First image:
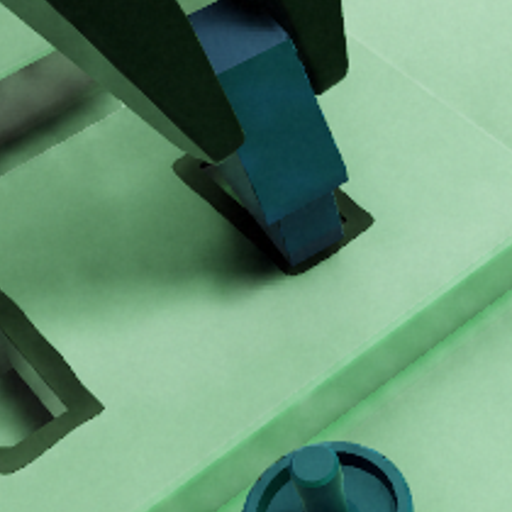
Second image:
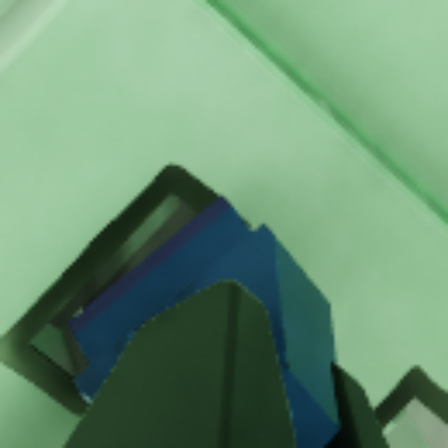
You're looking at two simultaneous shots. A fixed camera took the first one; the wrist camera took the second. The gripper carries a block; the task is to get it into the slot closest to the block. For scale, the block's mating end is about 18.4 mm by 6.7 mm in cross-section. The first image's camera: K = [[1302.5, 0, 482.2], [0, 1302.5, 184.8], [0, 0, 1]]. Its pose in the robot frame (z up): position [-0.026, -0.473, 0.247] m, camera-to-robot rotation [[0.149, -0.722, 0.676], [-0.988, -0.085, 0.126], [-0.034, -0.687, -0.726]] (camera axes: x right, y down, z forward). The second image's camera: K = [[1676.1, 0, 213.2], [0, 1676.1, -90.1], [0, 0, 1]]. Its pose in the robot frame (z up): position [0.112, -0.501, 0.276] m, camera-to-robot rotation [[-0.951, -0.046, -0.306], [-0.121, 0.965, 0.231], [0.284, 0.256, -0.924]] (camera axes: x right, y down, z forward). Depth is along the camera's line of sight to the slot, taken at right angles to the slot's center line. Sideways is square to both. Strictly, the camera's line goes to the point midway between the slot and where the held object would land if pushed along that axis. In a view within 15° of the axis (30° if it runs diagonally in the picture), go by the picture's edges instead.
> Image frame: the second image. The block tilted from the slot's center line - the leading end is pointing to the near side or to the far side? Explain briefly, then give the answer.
Leading end at (165,280)
10 mm back along its center line: (200,337)
If it were straight, that would be at (194,333)
The difference has a component of 6.4 px to the far side
At about 9.85 px/mm, that's 6.4 / 9.85 = 0.6 mm
Its rear end leans asin(0.6 / 10) = 3° that way, so its leading end points to the near side
Answer: Near side

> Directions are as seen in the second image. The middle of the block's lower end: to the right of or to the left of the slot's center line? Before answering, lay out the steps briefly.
Leading end at (165,280), slot at (127,290)
Gap along the axis ≈ 1.8 mm
Pushed straight in, it lands at (160,271)
Its miss has a component of 38.3 px right
Scale that way ≈ 10.85 px/mm
Offset = 38.3 / 10.85 = 3.5 mm
Answer: Right

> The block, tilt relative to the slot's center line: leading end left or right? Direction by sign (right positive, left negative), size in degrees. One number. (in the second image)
-1

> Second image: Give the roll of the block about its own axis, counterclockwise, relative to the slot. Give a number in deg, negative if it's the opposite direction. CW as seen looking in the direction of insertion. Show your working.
Across its leading end, its midline runs from (87,344) to (241,216)
Matched to the slot, that would run from (96,352) to (233,207)
So it's rolled about 8° clockwise
Answer: -8

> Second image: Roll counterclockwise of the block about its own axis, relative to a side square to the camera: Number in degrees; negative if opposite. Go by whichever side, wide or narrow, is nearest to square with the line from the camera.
8

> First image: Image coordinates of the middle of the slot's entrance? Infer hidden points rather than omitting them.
(271,192)

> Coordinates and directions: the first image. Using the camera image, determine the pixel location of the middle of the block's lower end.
(278,202)

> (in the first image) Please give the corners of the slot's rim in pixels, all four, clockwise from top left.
(196,166), (248,134), (349,220), (296,256)

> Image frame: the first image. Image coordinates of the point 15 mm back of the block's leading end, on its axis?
(249,109)

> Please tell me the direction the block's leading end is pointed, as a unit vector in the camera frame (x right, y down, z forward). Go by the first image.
[0.08, 0.65, 0.76]

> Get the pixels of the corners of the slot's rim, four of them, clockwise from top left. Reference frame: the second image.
(172,191), (226,237), (83,388), (26,344)

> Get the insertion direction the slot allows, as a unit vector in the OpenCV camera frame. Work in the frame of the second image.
[-0.28, -0.26, 0.92]

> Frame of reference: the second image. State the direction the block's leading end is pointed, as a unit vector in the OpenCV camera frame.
[-0.33, -0.30, 0.90]

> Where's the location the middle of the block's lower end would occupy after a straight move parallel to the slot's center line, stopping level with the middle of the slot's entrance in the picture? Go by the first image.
(281,213)
